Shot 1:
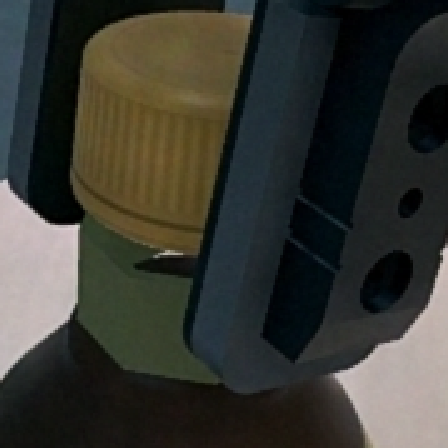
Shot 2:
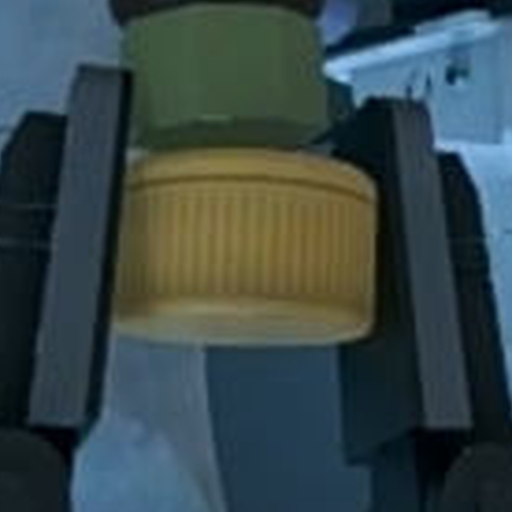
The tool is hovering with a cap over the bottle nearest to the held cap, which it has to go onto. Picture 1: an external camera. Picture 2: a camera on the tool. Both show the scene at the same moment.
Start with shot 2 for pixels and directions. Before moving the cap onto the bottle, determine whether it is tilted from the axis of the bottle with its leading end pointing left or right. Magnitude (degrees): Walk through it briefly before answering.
Leading end at (244, 180)
10 mm back along its center line: (240, 270)
If it were straight, that would be at (247, 271)
The difference has a component of 7.0 px left
At about 8.63 px/mm, that's 7.0 / 8.63 = 0.8 mm
Its tail end leans asin(0.8 / 10) = 5° that way, so its leading end points right
Answer: 5 degrees right
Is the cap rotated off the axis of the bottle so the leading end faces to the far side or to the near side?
Far side
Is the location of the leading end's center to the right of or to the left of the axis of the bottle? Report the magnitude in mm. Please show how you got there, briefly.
Leading end at (244, 180), bottle at (222, 138)
Gap along the axis ≈ 5.1 mm
Pushed straight on, it lands at (242, 136)
Its miss has a component of 20.6 px right
Scale that way ≈ 8.11 px/mm
Offset = 20.6 / 8.11 = 2.5 mm
Answer: 2.5 mm right
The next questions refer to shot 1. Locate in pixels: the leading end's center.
(216, 191)
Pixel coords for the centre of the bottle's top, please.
(195, 220)
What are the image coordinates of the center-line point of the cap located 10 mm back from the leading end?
(224, 108)
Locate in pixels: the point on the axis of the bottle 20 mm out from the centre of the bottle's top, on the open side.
(209, 63)
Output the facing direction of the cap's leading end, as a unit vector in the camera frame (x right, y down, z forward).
[-0.12, 0.90, 0.42]
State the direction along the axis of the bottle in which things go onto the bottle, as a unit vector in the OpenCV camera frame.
[-0.13, 0.84, 0.53]
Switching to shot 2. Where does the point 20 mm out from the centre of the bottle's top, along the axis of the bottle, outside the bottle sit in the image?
(226, 320)
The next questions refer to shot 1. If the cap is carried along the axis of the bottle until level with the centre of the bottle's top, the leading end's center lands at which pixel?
(213, 229)
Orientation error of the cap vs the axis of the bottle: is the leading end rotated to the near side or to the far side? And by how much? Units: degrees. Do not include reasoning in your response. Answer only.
7 degrees to the near side
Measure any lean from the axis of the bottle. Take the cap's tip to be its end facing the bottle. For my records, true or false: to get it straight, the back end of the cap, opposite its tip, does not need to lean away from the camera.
True
